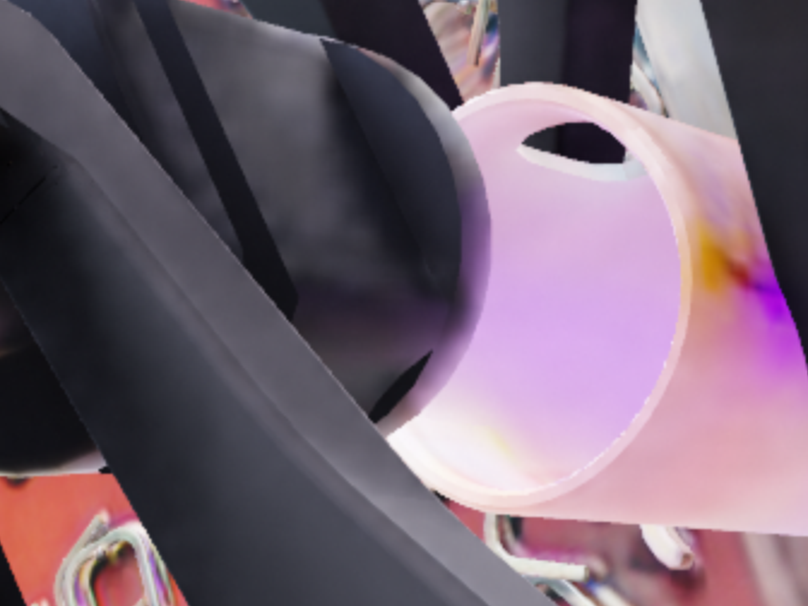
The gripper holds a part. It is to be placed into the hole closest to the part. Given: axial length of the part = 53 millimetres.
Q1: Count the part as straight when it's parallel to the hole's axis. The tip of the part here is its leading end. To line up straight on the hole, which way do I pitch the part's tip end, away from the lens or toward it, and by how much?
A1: Toward the lens, 13°

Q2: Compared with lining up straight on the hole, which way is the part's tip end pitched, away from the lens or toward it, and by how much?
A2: Away from the lens, 13°

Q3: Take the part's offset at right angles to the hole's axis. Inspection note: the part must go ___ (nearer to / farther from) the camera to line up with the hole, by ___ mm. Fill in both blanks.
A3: Nearer to, 1.6 mm

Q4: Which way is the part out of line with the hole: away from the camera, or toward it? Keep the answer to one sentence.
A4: It is out of line away from the camera.

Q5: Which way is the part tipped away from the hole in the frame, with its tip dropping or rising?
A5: rising
